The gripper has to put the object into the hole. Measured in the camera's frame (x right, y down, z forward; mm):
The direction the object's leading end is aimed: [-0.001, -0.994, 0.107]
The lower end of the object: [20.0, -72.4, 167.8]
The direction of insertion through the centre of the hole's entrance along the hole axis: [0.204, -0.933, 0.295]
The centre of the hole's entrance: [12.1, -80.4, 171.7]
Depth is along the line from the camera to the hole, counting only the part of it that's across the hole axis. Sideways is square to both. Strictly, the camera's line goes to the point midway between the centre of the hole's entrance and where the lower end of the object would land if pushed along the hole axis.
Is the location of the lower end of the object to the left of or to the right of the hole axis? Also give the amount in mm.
right, 9.4 mm
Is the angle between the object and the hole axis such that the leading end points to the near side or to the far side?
near side
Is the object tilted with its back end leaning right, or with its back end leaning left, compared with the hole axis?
right
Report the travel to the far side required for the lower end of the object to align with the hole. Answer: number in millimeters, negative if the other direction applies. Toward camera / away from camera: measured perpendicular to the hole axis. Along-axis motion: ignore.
+1.9
